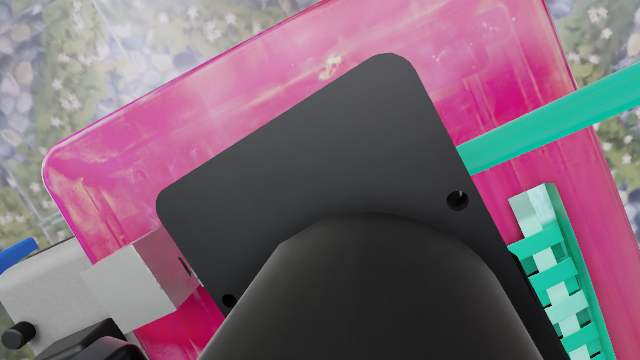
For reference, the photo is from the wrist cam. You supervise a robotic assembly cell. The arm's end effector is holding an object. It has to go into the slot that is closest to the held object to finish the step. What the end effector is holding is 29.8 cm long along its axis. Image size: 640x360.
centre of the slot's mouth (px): (185, 266)
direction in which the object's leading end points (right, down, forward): [-0.81, 0.41, 0.42]
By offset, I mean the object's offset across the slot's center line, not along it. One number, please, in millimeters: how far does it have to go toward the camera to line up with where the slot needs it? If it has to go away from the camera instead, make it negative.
-2.3 mm
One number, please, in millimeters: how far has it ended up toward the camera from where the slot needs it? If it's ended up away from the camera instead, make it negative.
+2.3 mm
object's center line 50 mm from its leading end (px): (247, 255)
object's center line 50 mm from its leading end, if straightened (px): (253, 250)
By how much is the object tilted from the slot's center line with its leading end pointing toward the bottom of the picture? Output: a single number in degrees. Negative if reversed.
-1
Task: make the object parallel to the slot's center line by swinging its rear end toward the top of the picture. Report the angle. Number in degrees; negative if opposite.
1
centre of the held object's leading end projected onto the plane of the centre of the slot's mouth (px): (189, 281)
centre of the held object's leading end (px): (196, 278)
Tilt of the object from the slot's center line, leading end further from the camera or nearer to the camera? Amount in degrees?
further, 10°
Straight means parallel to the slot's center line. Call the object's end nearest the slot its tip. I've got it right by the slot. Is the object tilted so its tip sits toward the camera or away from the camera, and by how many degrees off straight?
Tip away from the camera, 10°
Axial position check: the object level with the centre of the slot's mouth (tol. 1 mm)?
no
